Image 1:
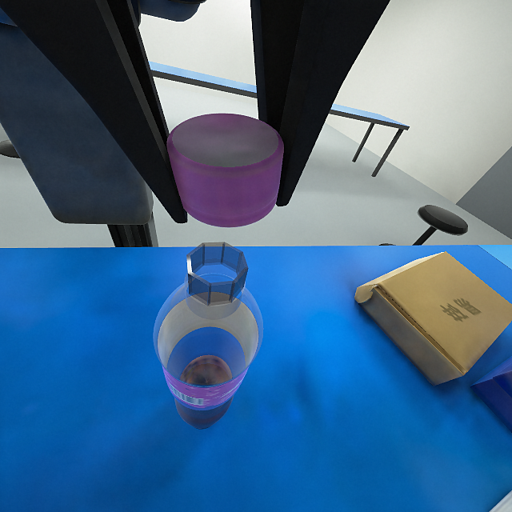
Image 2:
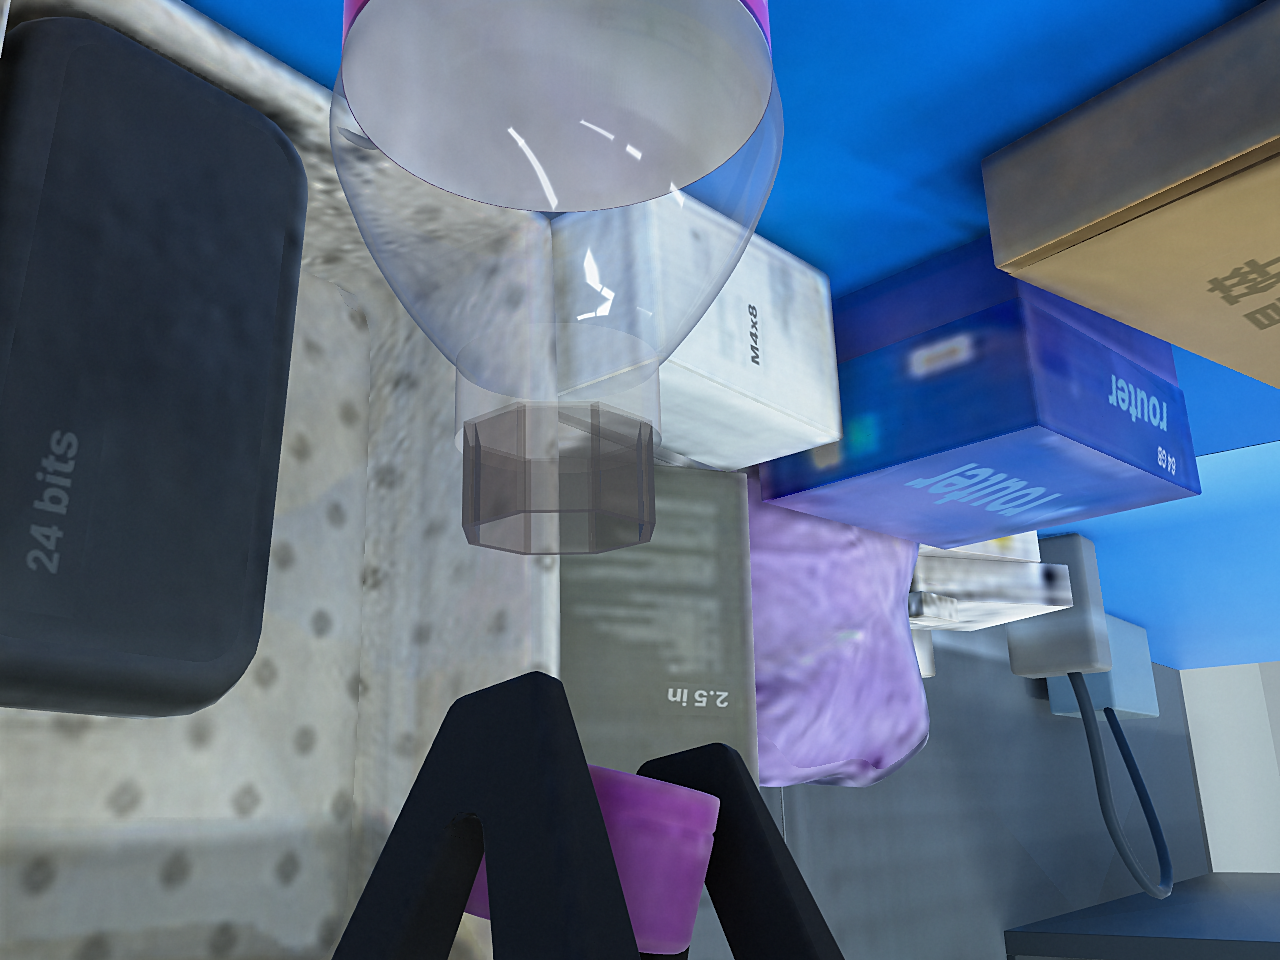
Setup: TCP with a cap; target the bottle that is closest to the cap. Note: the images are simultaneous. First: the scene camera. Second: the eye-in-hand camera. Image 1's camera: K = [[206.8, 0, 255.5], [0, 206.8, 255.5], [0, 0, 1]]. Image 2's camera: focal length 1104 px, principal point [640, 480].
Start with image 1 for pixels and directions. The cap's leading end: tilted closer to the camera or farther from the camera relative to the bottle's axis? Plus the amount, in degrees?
farther, 11 degrees
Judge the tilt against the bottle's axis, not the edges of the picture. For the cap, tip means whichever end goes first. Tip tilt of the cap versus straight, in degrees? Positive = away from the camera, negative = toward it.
+11°
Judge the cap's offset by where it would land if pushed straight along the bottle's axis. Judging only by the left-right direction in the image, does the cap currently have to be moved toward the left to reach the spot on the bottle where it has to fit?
Yes
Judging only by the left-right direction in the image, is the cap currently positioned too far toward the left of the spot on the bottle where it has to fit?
No
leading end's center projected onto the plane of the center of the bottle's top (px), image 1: [222, 256]
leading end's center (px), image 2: [592, 771]
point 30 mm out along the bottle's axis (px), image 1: [224, 192]
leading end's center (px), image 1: [229, 192]
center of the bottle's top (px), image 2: [559, 534]
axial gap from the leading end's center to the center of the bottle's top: 28 mm
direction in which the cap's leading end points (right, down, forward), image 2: [0.20, -0.93, 0.31]
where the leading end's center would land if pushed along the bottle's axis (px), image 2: [588, 532]
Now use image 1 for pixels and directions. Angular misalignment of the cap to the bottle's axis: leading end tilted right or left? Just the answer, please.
right
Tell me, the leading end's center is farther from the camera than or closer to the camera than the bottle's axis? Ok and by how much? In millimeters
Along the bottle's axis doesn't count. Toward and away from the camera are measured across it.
farther, 3 mm
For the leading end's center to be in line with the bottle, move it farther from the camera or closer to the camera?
closer
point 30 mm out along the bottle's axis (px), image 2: [561, 786]
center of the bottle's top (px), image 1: [217, 261]
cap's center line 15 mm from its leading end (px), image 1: [227, 144]
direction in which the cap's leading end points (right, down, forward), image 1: [-0.07, 0.57, 0.82]
